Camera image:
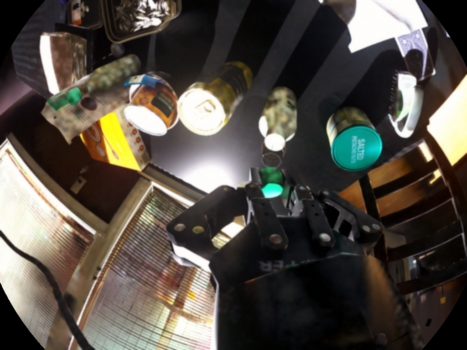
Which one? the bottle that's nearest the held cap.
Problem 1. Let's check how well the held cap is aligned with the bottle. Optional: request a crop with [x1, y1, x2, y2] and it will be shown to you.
[230, 130, 330, 230]
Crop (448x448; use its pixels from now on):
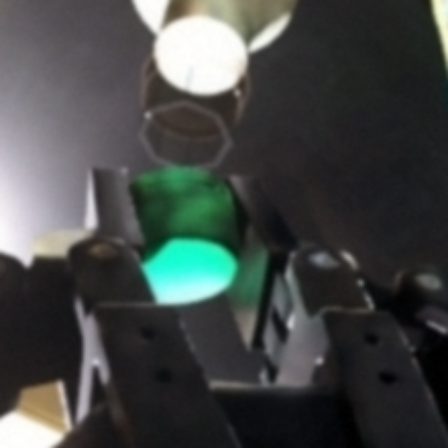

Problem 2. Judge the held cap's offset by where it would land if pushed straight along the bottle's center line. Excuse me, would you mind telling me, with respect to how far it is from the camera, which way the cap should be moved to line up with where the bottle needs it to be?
Nearer the camera

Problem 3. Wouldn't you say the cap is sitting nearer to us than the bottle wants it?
No

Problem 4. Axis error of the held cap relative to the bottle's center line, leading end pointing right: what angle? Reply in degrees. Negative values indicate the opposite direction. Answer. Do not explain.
-13

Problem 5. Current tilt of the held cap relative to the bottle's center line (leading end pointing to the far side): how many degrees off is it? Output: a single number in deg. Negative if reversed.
-4

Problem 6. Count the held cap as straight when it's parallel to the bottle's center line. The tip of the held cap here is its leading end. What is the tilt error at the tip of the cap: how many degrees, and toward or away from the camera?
4° toward the camera

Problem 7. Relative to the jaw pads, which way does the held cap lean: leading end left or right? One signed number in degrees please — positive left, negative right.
0
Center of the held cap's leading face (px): (174, 205)
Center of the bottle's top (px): (183, 137)
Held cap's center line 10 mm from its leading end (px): (178, 242)
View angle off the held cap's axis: 52°
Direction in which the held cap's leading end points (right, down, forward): [0.05, -0.78, 0.63]
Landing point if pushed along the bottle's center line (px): (181, 173)
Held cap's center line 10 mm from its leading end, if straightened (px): (167, 239)
